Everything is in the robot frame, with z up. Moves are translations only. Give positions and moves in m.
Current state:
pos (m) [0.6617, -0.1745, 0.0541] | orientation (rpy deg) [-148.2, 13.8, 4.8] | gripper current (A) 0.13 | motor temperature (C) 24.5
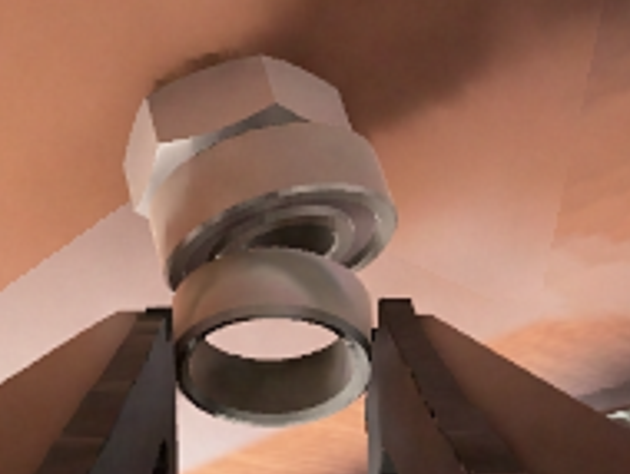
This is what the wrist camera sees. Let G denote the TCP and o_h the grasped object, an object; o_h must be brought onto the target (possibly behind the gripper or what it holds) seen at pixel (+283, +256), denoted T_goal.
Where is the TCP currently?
[0.6617, -0.1745, 0.0541]
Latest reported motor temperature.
24.5 C
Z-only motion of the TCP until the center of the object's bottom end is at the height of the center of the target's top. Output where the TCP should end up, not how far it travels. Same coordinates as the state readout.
[0.6617, -0.1745, 0.0499]
